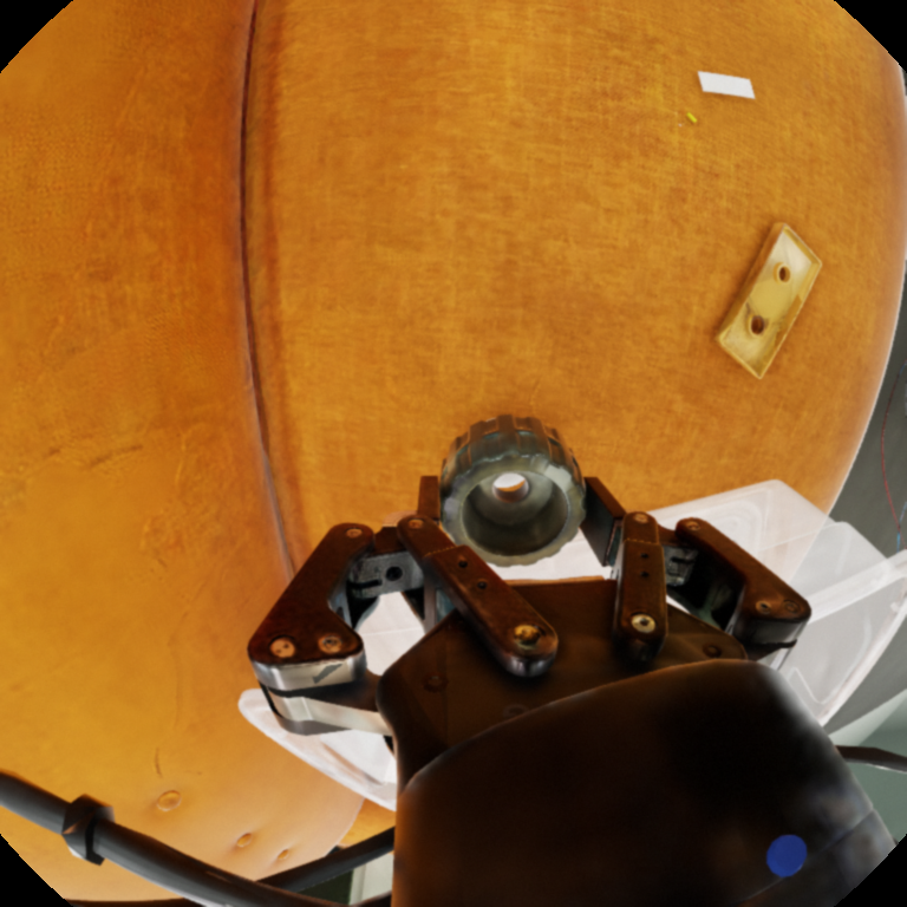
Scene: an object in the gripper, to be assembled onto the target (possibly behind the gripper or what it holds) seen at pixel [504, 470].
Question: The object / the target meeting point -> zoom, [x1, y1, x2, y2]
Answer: [400, 370, 620, 590]
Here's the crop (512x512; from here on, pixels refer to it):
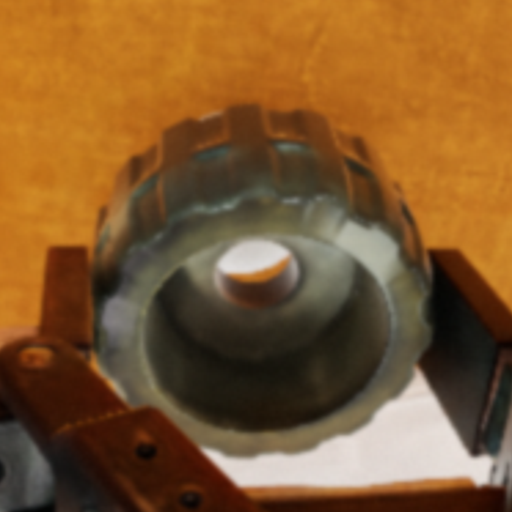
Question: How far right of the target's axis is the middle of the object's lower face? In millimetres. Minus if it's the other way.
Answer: +1.5
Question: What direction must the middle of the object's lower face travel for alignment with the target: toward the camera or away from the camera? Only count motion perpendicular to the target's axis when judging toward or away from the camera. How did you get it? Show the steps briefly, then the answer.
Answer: Leading end at [253, 247], target at [243, 233]
Gap along the axis ≈ 14.6 mm
Pushed straight on, it lands at [246, 209]
Its miss has a component of 23.5 px toward the camera
Scale that way ≈ 4.16 px/mm
Offset = 23.5 / 4.16 = 5.6 mm
So: Away
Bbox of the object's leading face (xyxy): [94, 101, 408, 369]
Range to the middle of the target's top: 19.7 cm
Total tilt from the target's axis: 1°
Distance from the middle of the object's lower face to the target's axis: 5.8 mm
